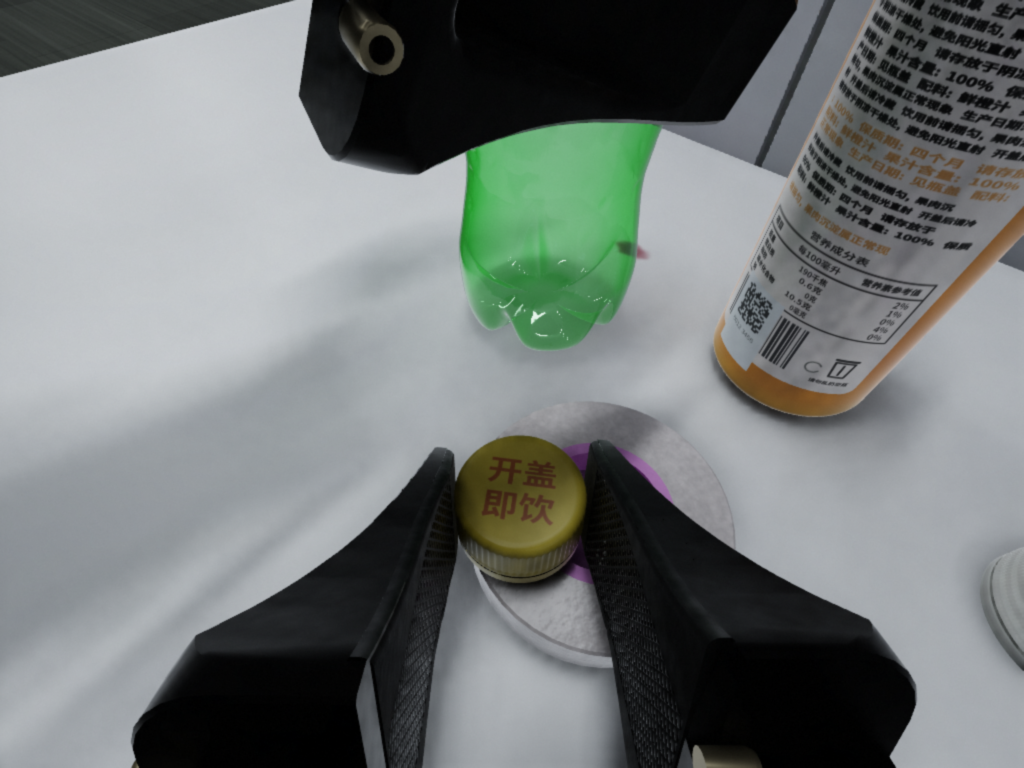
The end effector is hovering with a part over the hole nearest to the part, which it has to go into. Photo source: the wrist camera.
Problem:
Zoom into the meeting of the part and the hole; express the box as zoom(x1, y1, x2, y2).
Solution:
zoom(220, 248, 740, 768)
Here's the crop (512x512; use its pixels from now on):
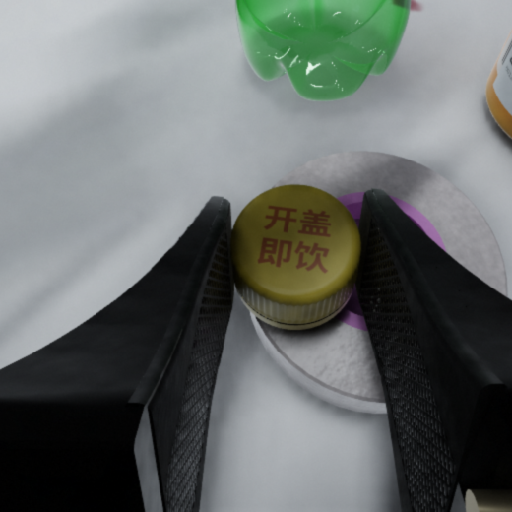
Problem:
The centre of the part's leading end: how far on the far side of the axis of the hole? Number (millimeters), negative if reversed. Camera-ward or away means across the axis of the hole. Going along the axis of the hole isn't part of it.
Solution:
-10.3
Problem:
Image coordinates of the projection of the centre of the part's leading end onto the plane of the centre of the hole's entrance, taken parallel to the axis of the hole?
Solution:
(294, 273)
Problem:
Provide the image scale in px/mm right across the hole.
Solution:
3.9
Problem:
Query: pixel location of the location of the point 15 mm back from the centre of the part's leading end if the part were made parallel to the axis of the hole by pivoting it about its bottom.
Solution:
(296, 241)
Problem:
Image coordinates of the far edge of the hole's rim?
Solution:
(383, 203)
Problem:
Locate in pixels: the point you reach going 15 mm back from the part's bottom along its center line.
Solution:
(295, 240)
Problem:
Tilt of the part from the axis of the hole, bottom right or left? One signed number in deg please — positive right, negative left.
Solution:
0.8
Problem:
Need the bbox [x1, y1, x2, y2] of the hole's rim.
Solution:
[312, 201, 436, 319]
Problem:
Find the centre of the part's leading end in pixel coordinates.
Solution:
(294, 267)
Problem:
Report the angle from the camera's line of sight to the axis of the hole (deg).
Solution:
25.8 degrees
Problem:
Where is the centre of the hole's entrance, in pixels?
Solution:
(373, 255)
